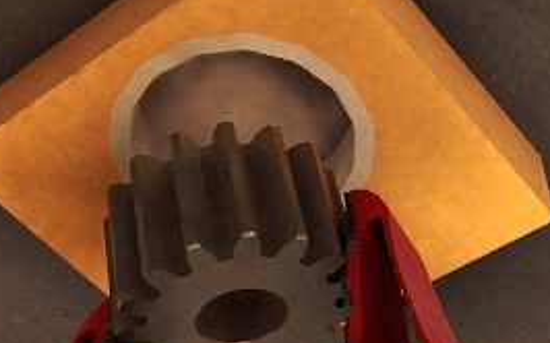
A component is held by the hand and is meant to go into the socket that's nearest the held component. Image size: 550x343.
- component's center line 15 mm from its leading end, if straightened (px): (213, 262)
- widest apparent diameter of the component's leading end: 234 px
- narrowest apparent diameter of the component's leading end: 154 px
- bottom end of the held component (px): (220, 204)

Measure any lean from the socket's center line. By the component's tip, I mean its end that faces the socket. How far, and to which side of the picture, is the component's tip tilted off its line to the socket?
13° to the left

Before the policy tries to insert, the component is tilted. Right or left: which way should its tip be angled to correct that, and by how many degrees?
Right, 13 degrees
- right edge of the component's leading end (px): (334, 198)
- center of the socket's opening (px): (240, 147)
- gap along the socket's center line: 16.7 mm
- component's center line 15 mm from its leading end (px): (232, 269)

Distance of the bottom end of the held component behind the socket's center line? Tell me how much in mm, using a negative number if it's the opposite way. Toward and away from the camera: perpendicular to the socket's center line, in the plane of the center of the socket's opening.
0.8
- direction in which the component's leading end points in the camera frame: [-0.15, -0.69, 0.71]
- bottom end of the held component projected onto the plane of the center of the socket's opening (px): (227, 148)

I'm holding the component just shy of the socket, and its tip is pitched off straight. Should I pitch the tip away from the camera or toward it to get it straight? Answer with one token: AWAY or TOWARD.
AWAY

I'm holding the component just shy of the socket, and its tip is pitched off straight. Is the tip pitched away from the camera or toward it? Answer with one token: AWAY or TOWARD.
TOWARD

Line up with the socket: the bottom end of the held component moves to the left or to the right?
right

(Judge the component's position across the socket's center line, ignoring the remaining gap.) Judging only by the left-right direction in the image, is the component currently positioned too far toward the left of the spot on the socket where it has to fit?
Yes
